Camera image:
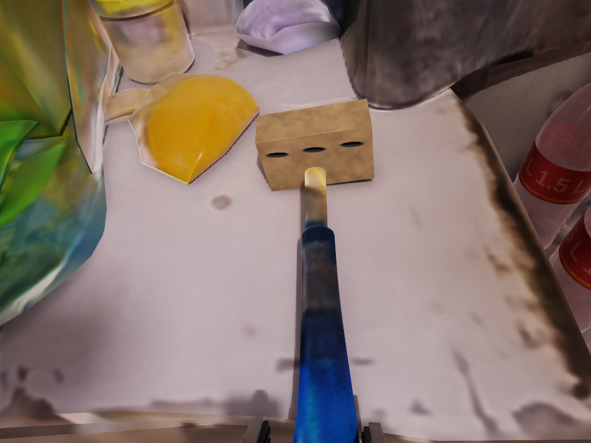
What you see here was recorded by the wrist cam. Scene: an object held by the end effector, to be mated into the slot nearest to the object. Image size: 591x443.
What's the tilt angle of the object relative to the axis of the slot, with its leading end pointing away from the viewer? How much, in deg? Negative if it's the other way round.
-2
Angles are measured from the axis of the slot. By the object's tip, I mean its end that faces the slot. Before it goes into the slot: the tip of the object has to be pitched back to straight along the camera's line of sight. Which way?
Away from the lens
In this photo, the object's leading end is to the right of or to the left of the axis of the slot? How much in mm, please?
0 mm
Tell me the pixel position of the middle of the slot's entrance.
x=314, y=149
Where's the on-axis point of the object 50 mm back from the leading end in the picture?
x=316, y=232
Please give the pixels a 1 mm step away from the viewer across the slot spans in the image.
1.2
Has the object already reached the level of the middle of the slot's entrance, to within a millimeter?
No
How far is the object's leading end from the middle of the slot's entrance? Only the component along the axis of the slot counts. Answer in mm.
15 mm
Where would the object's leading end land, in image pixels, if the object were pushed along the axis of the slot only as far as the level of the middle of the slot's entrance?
x=314, y=150
